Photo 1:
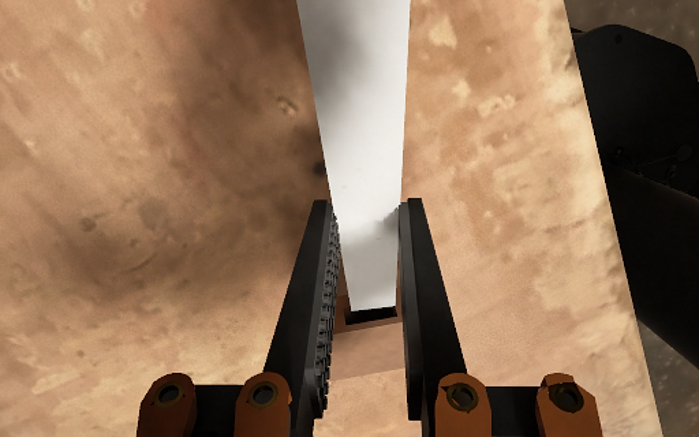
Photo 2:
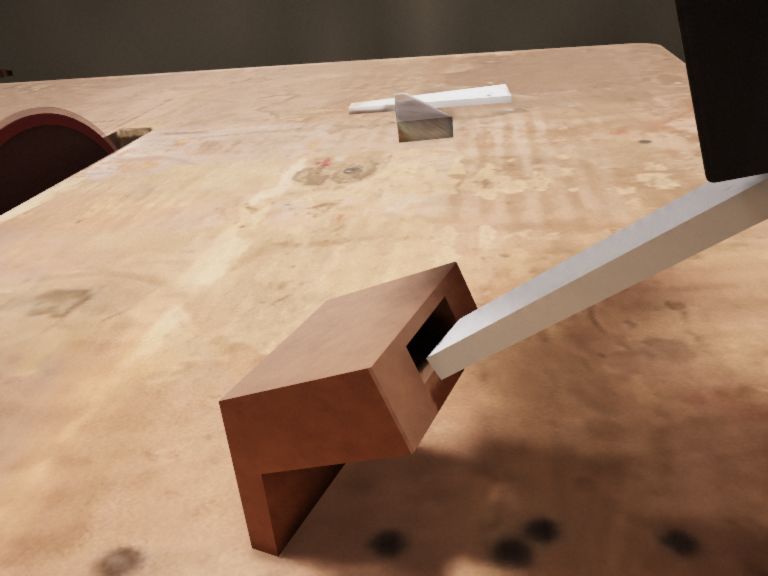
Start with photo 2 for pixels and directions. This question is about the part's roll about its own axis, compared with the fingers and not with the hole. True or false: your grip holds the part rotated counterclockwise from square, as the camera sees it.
True

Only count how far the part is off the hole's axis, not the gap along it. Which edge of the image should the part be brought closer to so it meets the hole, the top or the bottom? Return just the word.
top

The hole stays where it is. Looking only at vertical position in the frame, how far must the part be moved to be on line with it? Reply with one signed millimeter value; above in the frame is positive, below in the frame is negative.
+3.1 mm

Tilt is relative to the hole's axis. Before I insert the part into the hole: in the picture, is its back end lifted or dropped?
Lifted

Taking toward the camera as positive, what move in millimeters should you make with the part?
-0.7 mm

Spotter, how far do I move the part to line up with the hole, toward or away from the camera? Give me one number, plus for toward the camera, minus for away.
-0.7 mm

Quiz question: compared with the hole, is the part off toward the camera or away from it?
Toward it

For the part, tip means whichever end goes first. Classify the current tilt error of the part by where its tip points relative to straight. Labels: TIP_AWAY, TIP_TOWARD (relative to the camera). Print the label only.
TIP_AWAY

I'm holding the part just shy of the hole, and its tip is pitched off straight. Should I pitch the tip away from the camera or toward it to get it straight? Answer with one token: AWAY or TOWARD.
TOWARD

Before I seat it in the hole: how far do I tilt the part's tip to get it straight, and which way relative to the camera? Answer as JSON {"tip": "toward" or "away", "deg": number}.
{"tip": "toward", "deg": 5}

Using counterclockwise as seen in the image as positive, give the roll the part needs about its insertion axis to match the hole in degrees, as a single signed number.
4
